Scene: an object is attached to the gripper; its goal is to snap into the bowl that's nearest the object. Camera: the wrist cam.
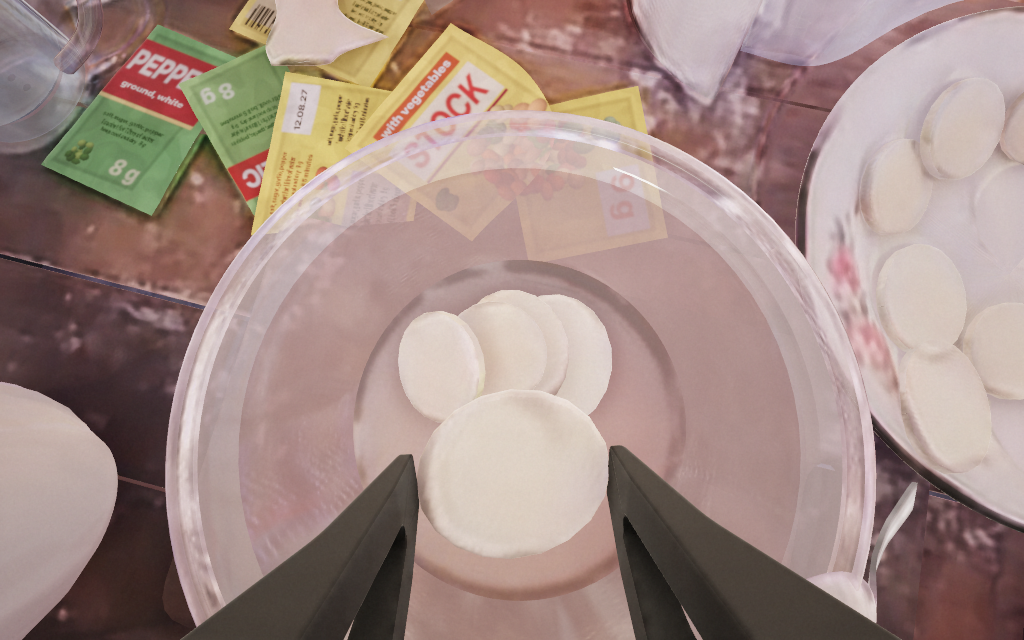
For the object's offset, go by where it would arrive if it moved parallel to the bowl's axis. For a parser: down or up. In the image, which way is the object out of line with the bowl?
down
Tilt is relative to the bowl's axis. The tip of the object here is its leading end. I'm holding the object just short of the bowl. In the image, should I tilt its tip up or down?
Down
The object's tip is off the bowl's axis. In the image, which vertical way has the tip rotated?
Up
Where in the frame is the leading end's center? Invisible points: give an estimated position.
(513, 469)
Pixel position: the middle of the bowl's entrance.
(515, 433)
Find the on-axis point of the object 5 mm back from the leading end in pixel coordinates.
(512, 477)
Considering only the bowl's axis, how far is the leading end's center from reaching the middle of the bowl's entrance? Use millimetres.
Can't tell exactly when looking along the axis: roughly 0 to 12 mm. A look from the side would help.
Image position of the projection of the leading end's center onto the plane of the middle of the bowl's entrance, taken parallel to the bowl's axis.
(513, 466)
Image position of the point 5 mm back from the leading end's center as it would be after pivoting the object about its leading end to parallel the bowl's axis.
(512, 473)
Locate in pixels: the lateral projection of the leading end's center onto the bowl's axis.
(515, 435)
